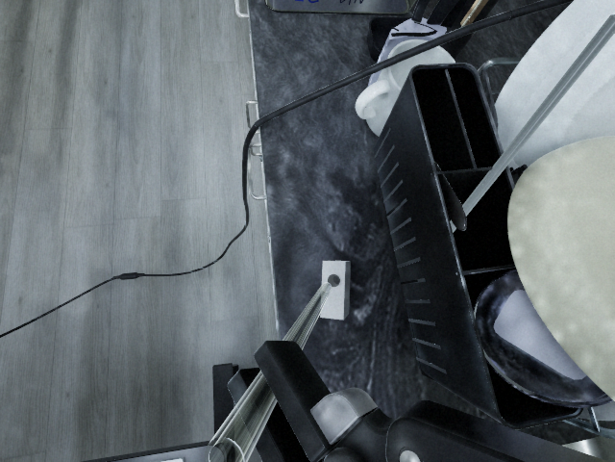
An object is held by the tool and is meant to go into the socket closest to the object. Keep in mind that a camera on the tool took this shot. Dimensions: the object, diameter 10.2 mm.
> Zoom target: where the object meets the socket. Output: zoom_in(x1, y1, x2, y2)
zoom_in(270, 230, 370, 330)
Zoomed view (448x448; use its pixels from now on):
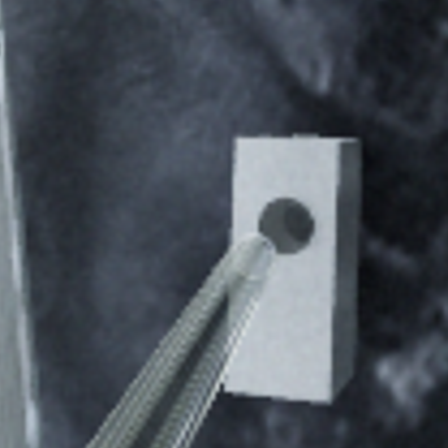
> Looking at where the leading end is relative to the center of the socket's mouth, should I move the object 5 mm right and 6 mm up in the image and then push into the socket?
Not yet. Tilt the object's tail end 6 deg left and 5 deg up in the image, pivoting on its leading end. Then make that move, and slide it straight in.
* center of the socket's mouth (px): (285, 226)
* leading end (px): (254, 256)
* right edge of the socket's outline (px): (314, 226)
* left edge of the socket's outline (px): (257, 225)
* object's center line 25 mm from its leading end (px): (239, 281)
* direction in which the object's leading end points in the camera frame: [0.18, 0.00, 0.98]
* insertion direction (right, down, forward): [0.29, 0.09, 0.95]
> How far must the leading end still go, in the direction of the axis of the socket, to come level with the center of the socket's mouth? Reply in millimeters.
Can't tell exactly from nearly end-on: probably 7 to 37 mm. A look from the side would help.
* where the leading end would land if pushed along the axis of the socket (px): (264, 251)
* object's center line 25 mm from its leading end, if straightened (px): (224, 268)
